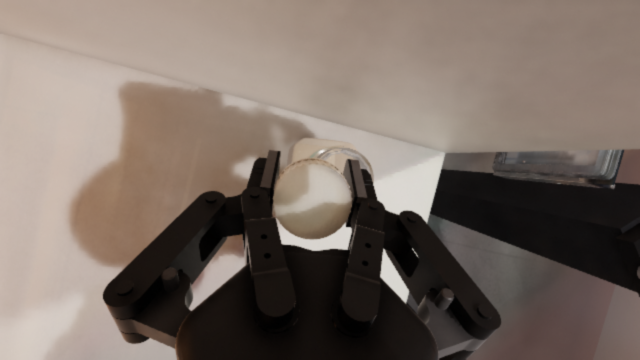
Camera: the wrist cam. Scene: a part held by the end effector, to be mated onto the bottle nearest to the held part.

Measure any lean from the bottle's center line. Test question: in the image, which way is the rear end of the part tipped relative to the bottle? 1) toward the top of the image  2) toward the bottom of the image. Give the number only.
2

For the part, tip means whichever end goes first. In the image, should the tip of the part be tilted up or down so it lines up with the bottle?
down

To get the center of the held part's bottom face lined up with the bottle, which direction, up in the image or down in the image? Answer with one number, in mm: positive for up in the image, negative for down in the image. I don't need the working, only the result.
7.1

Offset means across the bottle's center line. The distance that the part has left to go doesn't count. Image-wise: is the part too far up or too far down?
Too far down

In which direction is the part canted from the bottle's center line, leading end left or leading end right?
Right

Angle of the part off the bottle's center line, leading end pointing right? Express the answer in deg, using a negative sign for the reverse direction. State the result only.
3

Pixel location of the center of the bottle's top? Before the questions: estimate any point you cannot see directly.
(343, 179)

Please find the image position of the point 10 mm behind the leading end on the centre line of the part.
(312, 198)

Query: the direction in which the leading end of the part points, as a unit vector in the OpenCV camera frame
[-0.07, -0.18, 0.98]

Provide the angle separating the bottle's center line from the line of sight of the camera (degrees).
13

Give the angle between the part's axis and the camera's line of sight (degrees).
14

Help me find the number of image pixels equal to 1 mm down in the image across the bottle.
1.6

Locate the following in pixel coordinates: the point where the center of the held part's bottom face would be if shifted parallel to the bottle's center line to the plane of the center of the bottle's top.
(308, 191)

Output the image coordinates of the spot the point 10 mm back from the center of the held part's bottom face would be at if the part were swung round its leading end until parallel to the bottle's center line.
(313, 196)

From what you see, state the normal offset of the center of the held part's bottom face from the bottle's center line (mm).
22.2
